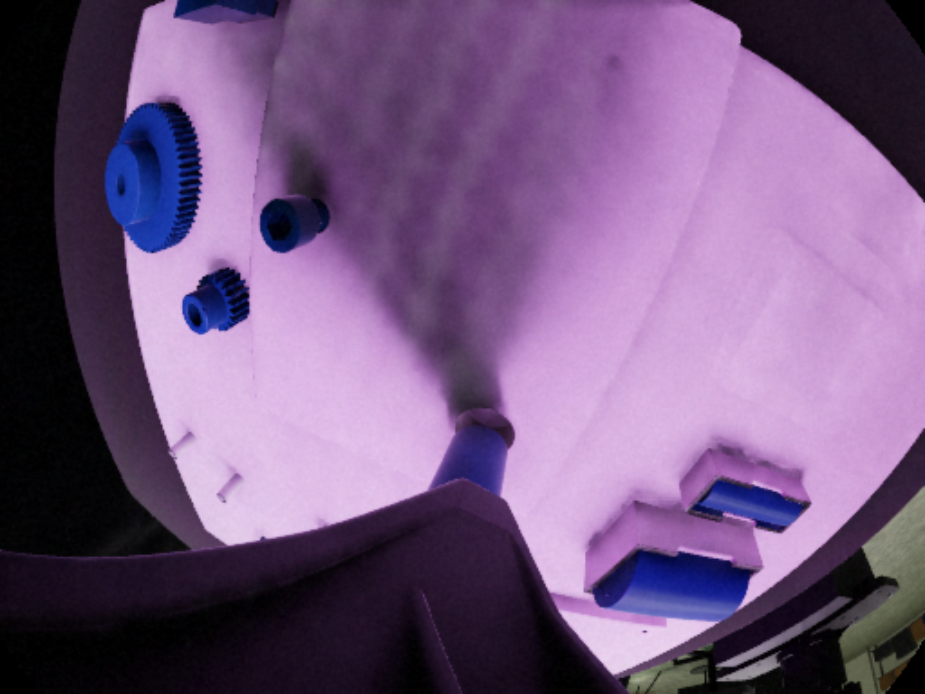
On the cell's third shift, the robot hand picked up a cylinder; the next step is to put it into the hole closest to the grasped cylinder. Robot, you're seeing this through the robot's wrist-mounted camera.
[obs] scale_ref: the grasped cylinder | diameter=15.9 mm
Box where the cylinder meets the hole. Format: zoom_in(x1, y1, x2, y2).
zoom_in(400, 330, 590, 520)
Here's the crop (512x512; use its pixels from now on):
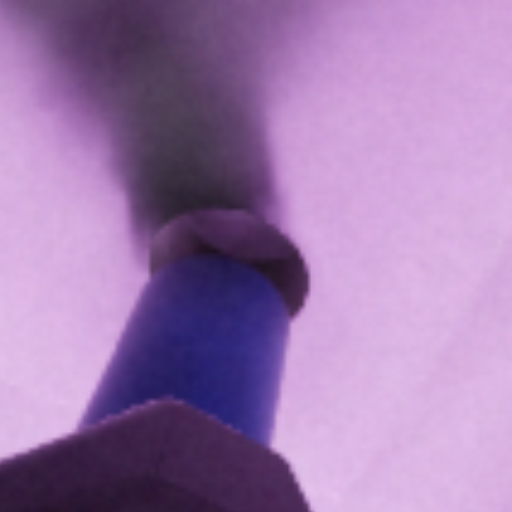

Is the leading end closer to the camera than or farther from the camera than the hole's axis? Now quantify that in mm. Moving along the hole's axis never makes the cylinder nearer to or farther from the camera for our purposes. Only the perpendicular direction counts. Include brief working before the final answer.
Leading end at (212, 322), hole at (227, 276)
Gap along the axis ≈ 5.7 mm
Pushed straight in, it lands at (223, 286)
Its miss has a component of 11.1 px farther from the camera
Scale that way ≈ 7.09 px/mm
Offset = 11.1 / 7.09 = 1.6 mm
Answer: 1.6 mm farther

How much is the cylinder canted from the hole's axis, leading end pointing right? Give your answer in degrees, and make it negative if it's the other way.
-1

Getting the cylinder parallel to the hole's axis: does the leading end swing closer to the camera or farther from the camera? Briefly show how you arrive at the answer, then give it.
If it were straight, the cylinder would be seen about 44° from end-on
It's seen about 29° from end-on
Its back end leans 44 - 29 = 15° closer to the camera, so its leading end points farther from the camera
Answer: Closer

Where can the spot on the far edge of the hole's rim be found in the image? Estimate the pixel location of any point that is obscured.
(209, 332)

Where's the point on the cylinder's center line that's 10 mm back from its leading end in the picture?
(197, 371)

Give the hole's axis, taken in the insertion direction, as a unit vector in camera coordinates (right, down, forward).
[0.25, -0.44, 0.86]

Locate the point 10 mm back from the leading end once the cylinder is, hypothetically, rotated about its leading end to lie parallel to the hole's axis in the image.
(189, 391)

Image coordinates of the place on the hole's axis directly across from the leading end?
(216, 311)
